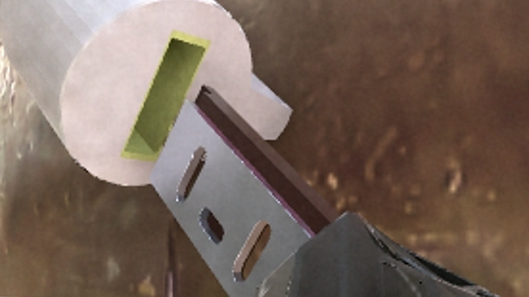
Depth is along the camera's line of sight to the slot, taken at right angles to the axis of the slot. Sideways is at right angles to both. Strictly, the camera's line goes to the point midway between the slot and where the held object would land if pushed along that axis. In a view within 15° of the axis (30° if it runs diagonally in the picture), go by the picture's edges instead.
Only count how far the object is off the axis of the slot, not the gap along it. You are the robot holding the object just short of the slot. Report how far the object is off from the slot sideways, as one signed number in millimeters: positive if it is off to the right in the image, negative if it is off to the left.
-2 mm

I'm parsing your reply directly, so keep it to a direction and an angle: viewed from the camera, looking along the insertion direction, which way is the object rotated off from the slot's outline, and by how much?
clockwise 2°

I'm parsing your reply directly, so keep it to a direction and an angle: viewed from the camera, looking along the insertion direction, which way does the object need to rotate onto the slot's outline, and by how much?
counterclockwise 2°

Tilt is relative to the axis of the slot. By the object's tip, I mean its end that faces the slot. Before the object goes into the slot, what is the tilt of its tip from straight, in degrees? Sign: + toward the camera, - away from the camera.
-8°

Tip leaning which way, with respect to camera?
Away from the camera.

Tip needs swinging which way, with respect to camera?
Toward the camera.
